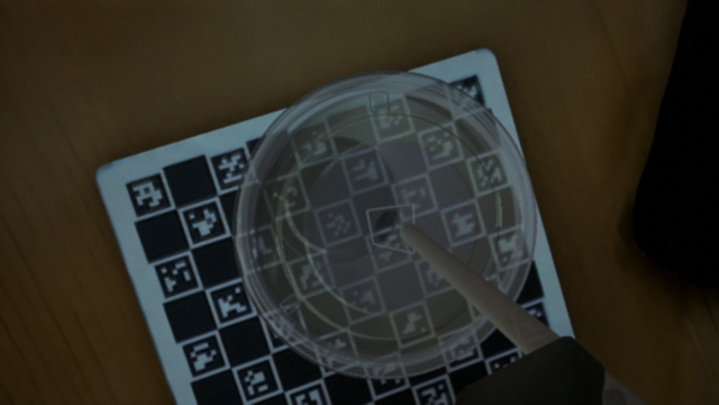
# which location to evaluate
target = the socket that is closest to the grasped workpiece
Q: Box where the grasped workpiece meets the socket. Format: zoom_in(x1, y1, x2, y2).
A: zoom_in(360, 170, 480, 290)
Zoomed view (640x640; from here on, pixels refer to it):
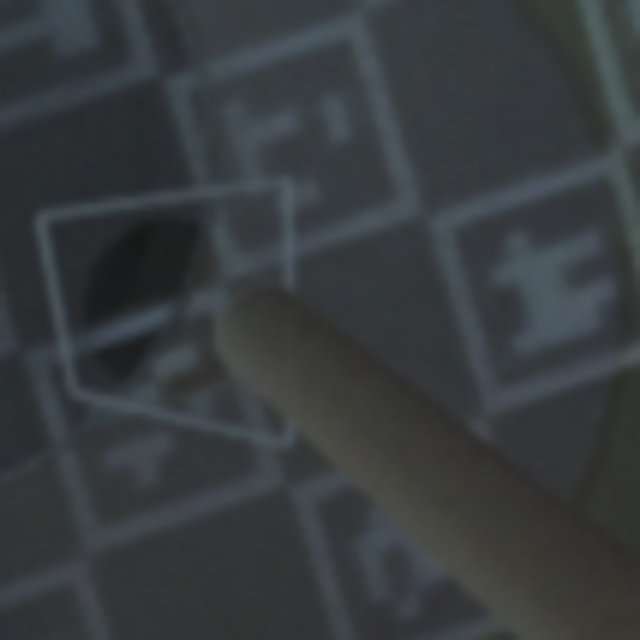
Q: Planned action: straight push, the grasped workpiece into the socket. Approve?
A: Not yet. Tilt the grasped workpiece's rear end 3 degrees right and 3 degrees toward the top of the picture, pivoting on its leading end. Move the grasped workpiece 4 mm left. Then guide it straight in.
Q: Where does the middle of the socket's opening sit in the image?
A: (199, 307)
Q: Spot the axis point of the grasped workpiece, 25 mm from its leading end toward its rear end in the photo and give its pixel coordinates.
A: (345, 401)
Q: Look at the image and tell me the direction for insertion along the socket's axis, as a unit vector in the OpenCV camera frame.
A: [-0.16, -0.06, 0.99]
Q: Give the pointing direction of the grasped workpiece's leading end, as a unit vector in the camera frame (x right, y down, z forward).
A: [-0.11, -0.11, 0.99]
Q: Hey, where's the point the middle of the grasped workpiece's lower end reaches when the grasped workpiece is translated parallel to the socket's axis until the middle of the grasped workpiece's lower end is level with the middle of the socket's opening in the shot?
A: (255, 328)
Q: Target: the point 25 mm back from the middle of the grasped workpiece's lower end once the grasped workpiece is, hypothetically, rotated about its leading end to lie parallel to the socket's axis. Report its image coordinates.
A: (367, 380)
